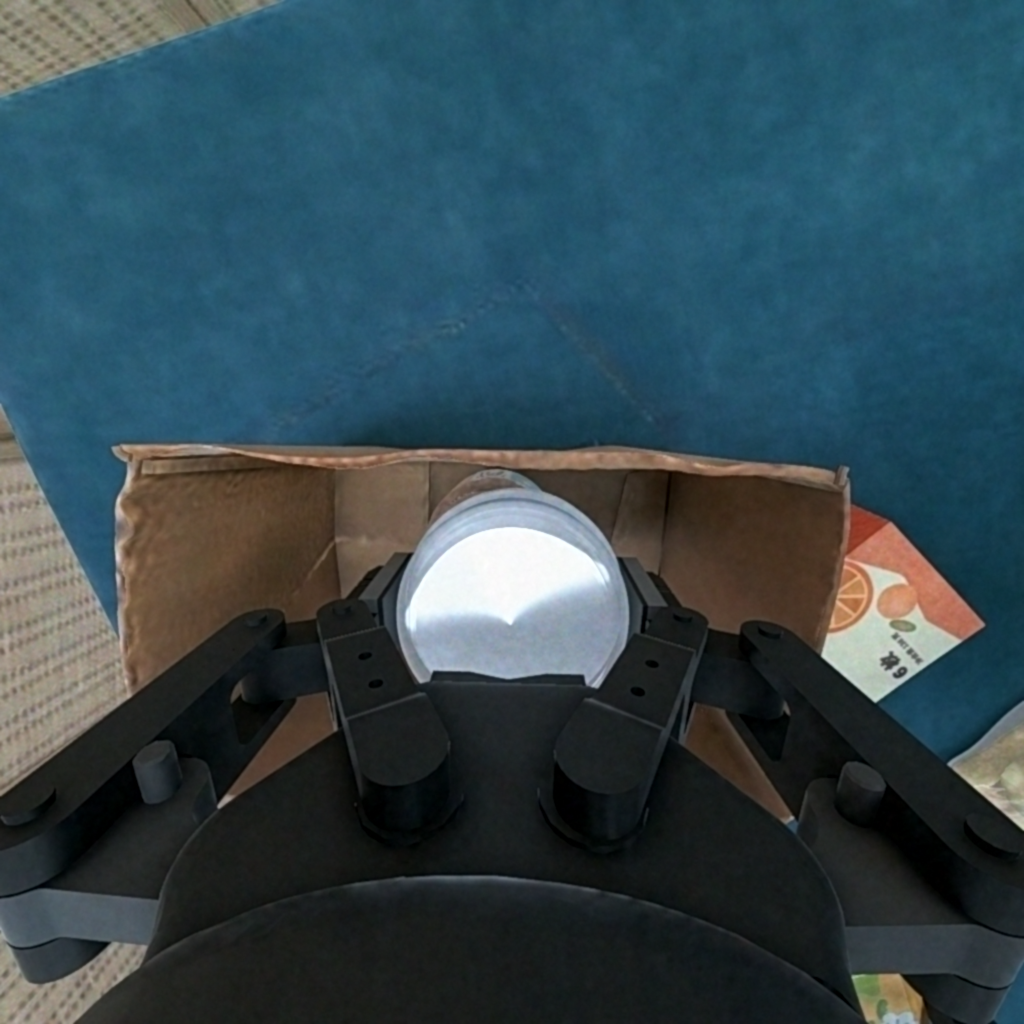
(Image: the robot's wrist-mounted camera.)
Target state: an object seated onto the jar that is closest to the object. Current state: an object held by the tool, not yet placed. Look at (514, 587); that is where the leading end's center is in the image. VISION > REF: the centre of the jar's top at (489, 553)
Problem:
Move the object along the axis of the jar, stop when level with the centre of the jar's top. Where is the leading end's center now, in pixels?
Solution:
(518, 542)
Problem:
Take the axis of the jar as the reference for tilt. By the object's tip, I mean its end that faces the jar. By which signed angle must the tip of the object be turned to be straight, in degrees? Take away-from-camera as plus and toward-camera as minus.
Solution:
-6.5°
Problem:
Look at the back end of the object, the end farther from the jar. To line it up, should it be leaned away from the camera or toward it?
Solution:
Away
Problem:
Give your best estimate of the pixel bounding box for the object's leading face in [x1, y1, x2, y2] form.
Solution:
[415, 487, 615, 682]
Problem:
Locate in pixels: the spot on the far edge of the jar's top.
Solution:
(479, 610)
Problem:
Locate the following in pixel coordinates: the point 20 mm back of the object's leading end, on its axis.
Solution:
(513, 604)
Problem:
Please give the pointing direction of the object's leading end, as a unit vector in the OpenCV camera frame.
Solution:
[0.03, -0.09, 0.99]
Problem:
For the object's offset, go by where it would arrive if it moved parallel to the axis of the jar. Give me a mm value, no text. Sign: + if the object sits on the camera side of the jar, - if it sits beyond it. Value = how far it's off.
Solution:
7.9
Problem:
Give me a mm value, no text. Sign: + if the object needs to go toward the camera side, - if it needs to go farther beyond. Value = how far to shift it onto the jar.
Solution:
-7.9
